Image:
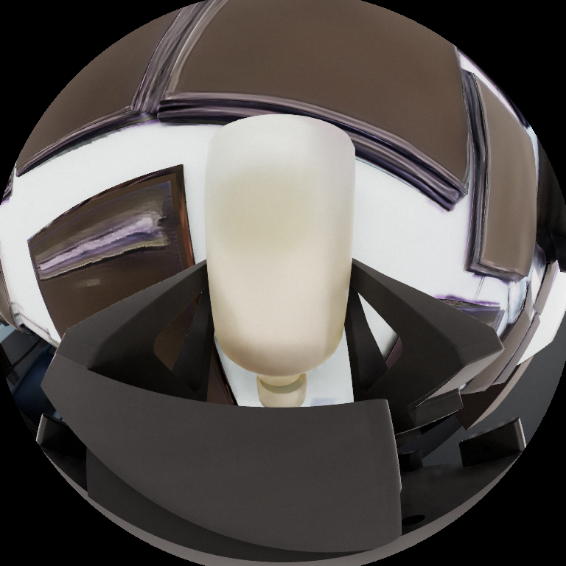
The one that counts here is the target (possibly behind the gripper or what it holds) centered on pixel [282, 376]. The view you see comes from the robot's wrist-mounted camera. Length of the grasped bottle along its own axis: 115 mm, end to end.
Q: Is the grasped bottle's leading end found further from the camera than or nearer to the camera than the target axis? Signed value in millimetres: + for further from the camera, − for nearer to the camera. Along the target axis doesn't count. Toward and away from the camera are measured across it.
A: 0
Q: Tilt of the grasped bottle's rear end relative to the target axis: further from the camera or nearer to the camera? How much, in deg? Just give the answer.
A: further, 1°
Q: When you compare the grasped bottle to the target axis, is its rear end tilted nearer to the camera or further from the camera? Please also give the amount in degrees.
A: further, 1°
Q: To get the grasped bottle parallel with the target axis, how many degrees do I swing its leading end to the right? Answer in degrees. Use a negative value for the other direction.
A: 1
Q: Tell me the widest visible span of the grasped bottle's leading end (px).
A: 45 px
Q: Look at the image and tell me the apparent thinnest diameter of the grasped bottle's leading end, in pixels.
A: 30 px
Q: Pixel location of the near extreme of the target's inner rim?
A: (282, 393)
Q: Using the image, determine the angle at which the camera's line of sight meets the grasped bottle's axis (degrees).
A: 45°
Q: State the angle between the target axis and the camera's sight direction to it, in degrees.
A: 43°
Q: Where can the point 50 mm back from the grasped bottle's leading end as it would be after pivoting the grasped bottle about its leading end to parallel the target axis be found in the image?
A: (277, 289)
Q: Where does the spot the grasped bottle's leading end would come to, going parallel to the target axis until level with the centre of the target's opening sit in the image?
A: (279, 376)
